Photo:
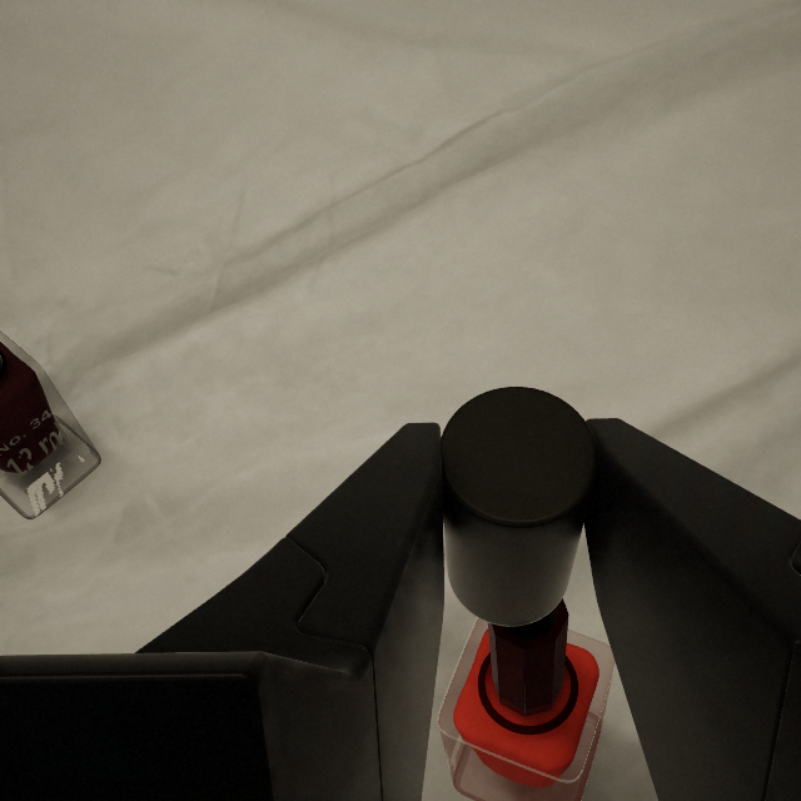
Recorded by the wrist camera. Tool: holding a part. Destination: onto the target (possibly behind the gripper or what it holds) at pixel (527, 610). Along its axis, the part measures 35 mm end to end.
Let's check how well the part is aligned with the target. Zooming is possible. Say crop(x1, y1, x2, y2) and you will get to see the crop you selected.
crop(260, 331, 730, 801)
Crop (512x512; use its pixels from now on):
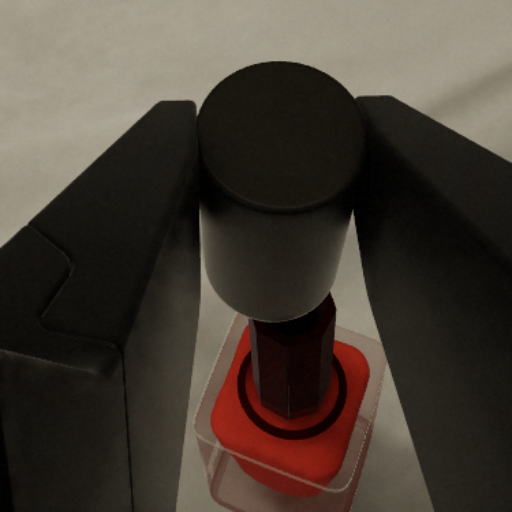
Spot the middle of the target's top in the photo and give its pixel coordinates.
(291, 304)
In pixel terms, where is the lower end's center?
(270, 257)
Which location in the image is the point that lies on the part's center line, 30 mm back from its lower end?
(279, 153)
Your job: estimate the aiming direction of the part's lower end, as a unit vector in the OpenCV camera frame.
[0.07, 0.51, 0.86]
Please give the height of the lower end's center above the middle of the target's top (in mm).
19.7 mm
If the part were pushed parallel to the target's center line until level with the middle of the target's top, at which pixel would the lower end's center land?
(273, 321)
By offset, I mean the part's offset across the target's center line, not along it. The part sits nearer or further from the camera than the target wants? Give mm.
Nearer, 2.5 mm.
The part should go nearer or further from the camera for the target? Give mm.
Further, 2.5 mm.
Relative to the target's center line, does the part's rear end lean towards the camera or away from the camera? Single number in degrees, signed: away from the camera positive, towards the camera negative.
-7
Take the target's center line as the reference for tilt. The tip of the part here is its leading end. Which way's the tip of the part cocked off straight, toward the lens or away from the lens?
Away
